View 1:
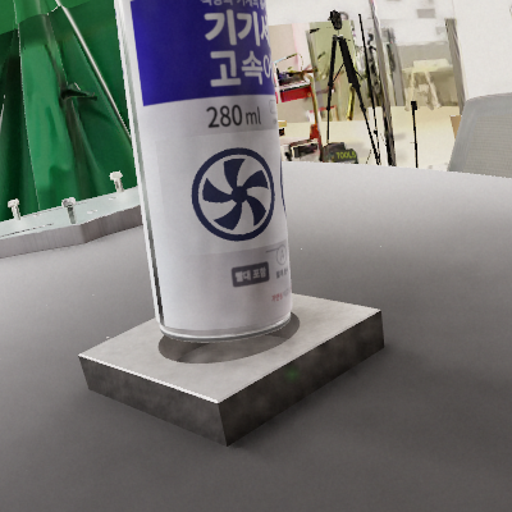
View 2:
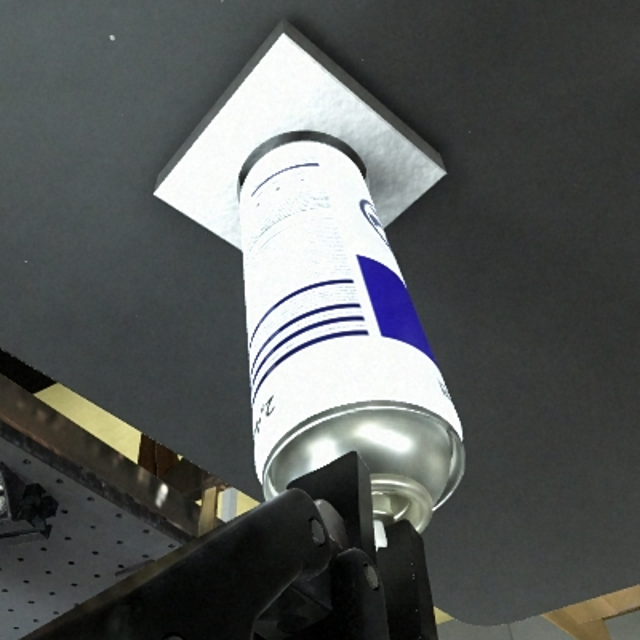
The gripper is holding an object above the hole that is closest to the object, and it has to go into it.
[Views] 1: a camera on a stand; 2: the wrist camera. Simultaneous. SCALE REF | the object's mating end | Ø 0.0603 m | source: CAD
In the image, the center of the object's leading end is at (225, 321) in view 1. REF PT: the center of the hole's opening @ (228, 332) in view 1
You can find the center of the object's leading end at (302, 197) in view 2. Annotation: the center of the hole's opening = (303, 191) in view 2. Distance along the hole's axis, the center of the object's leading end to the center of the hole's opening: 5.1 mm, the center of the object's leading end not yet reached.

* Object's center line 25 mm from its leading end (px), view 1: (219, 267)
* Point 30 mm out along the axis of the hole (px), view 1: (215, 269)
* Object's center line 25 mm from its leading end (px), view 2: (308, 223)
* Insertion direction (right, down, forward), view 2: [-0.01, -0.68, 0.73]
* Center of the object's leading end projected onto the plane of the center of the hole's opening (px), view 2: (302, 191)
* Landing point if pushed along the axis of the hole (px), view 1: (227, 332)
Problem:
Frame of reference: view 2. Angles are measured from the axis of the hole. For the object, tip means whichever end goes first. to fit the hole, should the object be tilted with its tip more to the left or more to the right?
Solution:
right
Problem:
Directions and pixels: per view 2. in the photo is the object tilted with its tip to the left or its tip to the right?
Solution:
left
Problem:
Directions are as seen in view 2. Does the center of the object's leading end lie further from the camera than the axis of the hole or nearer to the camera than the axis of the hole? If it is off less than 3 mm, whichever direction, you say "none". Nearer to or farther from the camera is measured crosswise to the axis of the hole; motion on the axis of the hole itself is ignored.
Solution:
none
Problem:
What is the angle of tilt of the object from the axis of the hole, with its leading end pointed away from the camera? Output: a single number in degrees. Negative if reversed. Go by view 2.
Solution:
+5
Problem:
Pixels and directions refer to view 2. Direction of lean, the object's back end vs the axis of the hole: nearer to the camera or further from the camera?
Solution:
Nearer
